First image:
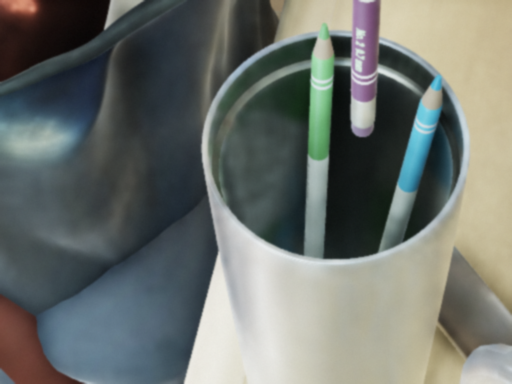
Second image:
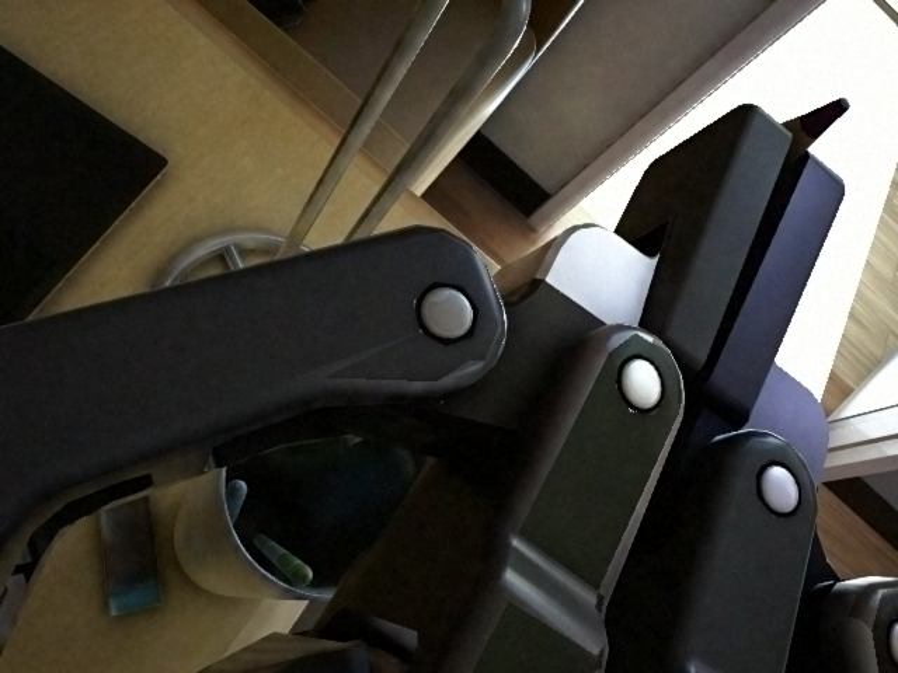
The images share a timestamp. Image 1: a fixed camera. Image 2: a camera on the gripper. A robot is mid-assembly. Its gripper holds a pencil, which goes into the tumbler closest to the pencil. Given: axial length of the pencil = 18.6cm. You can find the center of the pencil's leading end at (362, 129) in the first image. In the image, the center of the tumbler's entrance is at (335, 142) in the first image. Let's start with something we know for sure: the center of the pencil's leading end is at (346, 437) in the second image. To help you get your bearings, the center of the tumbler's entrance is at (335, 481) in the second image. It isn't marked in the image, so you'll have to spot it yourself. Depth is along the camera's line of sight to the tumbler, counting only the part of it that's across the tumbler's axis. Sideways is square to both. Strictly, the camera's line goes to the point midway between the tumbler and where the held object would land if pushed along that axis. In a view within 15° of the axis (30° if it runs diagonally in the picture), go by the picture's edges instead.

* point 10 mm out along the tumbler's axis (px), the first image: (335, 126)
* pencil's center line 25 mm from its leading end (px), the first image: (363, 83)
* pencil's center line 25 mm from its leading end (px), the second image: (371, 420)
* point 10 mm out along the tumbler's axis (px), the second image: (343, 477)
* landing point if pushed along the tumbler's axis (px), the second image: (326, 450)
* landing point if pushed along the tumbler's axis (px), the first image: (361, 168)
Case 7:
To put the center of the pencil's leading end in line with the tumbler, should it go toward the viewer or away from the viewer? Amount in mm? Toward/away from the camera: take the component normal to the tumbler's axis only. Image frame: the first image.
away, 8.5 mm
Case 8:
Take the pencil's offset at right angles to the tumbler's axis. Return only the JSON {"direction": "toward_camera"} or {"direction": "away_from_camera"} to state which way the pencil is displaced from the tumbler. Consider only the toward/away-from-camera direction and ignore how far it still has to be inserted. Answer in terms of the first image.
{"direction": "toward_camera"}
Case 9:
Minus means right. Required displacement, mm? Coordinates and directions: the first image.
7.7 mm
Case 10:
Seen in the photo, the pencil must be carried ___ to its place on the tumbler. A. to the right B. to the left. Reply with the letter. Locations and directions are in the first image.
B
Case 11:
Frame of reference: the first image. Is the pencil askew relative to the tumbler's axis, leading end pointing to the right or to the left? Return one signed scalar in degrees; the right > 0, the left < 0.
0
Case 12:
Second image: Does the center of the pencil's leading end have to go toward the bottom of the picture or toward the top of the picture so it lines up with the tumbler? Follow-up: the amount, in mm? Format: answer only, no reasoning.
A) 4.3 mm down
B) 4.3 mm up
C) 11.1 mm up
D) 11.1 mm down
D
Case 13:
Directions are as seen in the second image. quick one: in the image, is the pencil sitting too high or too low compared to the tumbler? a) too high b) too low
a
